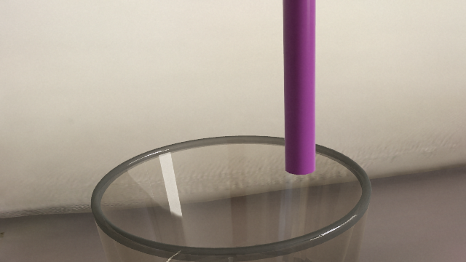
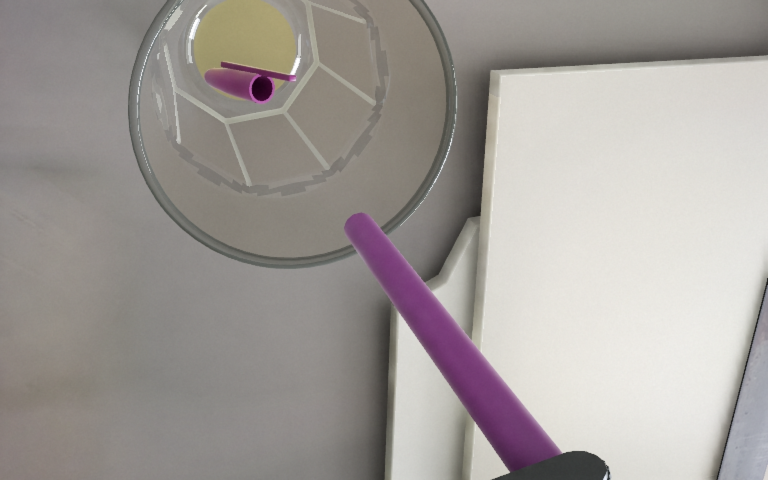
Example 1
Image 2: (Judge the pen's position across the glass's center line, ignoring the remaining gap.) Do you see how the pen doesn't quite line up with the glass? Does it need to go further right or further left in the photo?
It needs to go further left.
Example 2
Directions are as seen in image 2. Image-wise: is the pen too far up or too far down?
Too far down
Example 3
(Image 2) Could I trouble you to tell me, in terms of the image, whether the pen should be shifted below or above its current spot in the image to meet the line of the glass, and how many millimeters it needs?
Above, 27.6 mm
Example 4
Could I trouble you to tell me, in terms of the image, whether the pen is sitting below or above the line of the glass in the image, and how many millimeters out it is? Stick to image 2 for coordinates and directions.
Below, 27.6 mm
